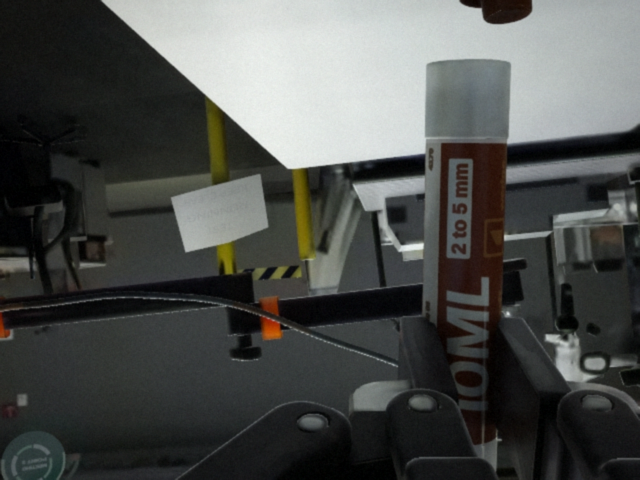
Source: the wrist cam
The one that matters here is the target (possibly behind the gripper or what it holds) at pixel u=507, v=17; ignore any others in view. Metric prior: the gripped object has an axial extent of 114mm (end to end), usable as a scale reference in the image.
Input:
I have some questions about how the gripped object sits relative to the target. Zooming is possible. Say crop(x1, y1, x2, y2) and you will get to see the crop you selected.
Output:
crop(340, 0, 620, 280)
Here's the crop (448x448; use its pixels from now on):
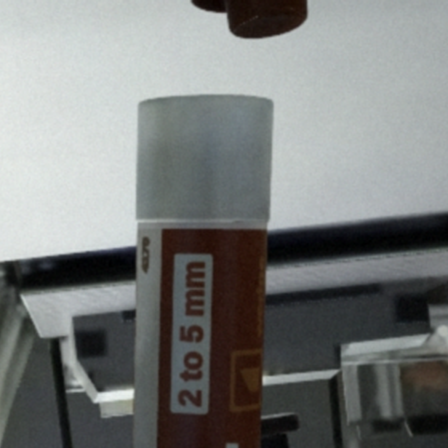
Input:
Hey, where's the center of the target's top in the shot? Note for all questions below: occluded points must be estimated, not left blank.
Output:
(268, 27)
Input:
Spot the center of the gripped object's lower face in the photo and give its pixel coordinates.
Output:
(205, 101)
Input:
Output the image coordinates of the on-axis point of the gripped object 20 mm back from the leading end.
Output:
(200, 252)
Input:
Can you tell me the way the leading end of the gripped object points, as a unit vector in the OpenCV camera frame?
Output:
[0.00, -0.99, -0.12]
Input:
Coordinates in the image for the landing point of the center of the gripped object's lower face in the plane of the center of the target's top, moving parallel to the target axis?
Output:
(199, 47)
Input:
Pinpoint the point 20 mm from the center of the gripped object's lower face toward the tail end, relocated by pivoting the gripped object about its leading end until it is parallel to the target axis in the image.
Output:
(221, 249)
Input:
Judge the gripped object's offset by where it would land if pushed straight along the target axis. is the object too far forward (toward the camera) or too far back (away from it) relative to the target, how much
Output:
too far back, 3.4 mm
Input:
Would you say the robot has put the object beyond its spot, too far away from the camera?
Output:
Yes
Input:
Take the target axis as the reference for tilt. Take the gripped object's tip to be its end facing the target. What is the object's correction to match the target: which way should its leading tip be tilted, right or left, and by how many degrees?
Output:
Left, 8 degrees
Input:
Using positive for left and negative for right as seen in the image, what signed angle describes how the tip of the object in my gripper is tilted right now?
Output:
-8°
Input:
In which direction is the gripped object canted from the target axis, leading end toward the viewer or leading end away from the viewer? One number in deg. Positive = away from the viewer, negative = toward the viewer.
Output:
-8
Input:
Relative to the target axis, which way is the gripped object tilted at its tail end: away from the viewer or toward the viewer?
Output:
Away
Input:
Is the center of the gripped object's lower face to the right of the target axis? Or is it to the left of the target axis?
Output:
Left
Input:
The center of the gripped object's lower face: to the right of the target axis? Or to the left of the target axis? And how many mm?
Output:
9.1 mm left
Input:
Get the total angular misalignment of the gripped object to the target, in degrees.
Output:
12
